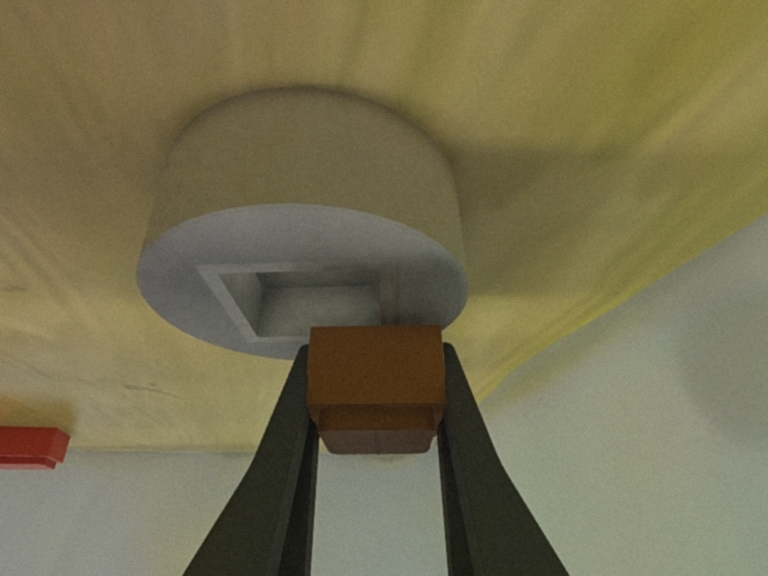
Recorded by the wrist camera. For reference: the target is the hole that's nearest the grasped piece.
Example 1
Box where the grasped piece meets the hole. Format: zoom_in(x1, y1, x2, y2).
zoom_in(100, 80, 560, 540)
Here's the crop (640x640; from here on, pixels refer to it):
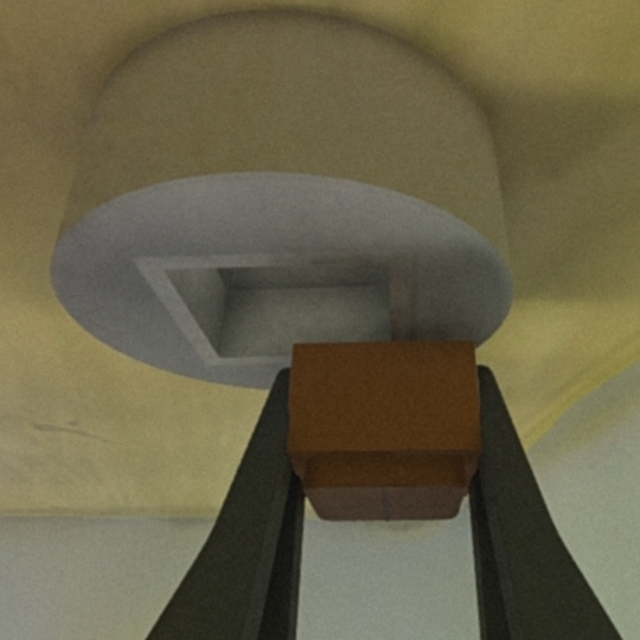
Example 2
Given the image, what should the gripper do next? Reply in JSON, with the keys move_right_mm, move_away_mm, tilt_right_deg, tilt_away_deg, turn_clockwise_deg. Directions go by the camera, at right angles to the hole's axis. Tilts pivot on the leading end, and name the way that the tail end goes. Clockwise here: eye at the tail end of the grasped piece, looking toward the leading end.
{"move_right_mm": -16.9, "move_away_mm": -20.9, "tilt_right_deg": 1, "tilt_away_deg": 2, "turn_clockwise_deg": 0}
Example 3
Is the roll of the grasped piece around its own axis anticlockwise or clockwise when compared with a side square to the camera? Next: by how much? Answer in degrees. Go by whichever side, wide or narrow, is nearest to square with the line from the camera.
anticlockwise, 2°
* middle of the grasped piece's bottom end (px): (386, 378)
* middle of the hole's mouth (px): (292, 316)
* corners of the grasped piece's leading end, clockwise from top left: (292, 343), (474, 340), (461, 406), (314, 408)
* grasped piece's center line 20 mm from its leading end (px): (386, 481)
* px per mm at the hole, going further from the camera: 2.7
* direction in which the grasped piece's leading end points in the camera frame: [-0.01, -0.86, 0.52]
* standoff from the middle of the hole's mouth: 2.7 mm
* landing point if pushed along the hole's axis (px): (385, 365)
